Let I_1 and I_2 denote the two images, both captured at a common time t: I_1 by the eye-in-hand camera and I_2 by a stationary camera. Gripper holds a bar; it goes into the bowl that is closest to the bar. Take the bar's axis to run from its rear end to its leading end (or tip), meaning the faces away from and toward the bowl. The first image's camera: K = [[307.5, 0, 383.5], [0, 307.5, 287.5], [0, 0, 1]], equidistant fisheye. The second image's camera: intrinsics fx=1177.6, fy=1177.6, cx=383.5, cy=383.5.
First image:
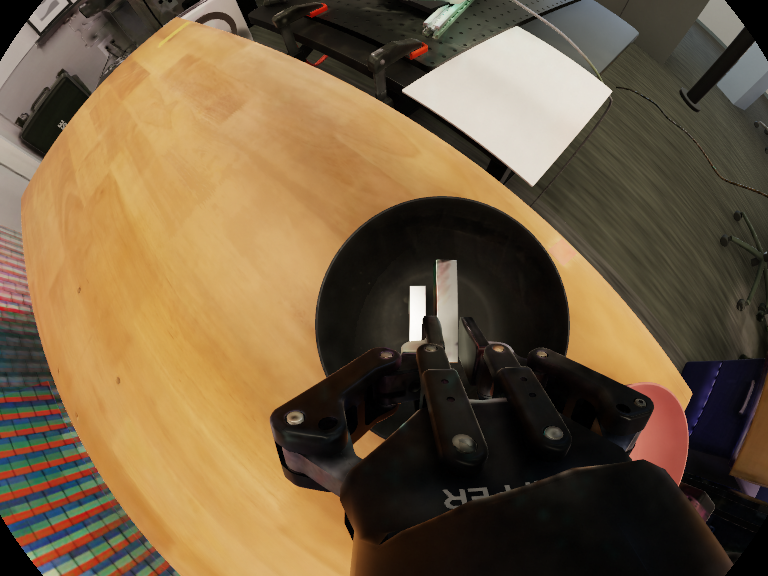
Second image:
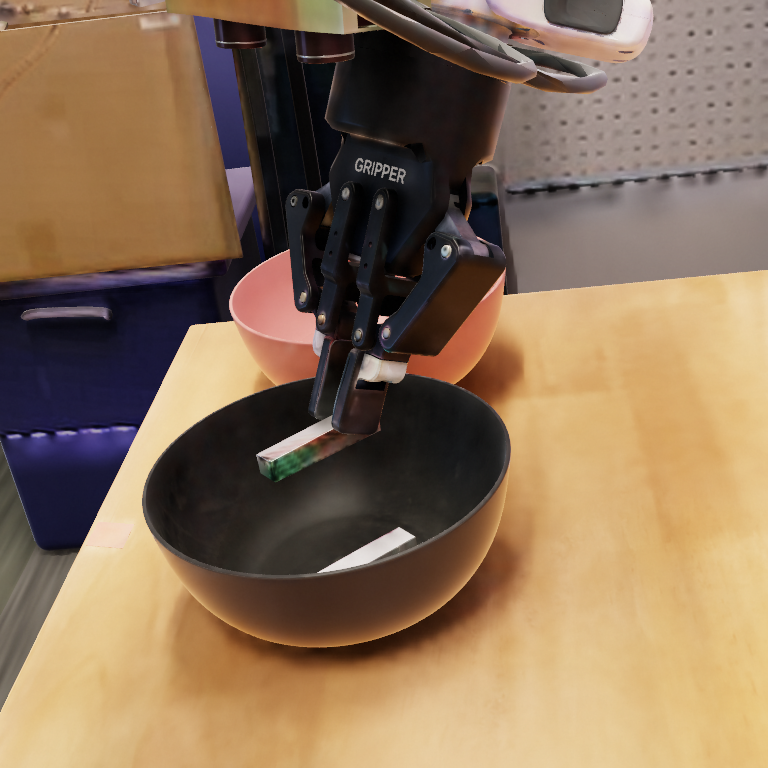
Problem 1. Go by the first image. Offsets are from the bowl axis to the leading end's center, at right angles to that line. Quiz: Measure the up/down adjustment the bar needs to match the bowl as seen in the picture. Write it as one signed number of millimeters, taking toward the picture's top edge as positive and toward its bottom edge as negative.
-4.3 mm
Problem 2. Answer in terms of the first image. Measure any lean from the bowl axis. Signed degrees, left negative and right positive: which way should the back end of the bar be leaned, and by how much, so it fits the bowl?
-2°
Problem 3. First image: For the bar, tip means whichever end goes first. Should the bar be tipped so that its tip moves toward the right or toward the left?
Its tip should move toward the right.
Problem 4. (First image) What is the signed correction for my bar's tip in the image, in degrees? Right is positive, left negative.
2°
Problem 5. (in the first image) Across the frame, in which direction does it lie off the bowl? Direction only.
left
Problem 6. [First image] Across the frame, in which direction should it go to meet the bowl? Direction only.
right
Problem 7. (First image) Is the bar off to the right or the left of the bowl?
It's off to the left.
